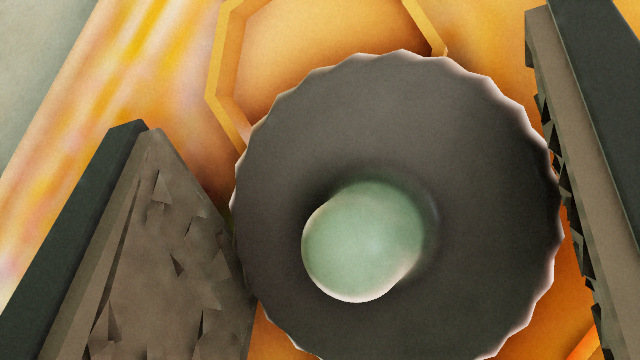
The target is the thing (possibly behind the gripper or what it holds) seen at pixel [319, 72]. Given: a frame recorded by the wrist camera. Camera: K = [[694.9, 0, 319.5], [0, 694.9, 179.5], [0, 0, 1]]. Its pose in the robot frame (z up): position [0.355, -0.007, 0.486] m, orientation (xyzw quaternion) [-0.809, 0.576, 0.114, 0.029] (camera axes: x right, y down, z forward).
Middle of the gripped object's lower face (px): (398, 209)
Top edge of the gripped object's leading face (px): (399, 51)
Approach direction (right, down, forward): [0.22, -0.08, 0.97]
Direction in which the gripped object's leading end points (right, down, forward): [0.29, -0.12, 0.95]
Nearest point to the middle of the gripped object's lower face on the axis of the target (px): (312, 70)
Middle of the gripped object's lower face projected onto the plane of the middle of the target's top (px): (401, 205)
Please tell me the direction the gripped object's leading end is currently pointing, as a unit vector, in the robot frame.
[0.06, -0.06, -1.00]
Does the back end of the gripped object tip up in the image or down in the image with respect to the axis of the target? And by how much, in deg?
Down, 2°
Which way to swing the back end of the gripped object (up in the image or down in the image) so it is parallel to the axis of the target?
Up
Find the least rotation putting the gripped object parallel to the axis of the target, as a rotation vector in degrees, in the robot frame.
[3, 3, 0]
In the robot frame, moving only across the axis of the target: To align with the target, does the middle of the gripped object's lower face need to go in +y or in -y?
+y
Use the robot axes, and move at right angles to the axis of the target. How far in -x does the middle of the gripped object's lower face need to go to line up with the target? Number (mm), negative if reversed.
-12.0
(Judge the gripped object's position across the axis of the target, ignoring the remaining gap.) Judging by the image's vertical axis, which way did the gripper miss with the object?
Down
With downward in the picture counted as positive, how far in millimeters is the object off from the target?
+16.0 mm
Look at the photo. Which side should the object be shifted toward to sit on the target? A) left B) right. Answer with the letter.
A
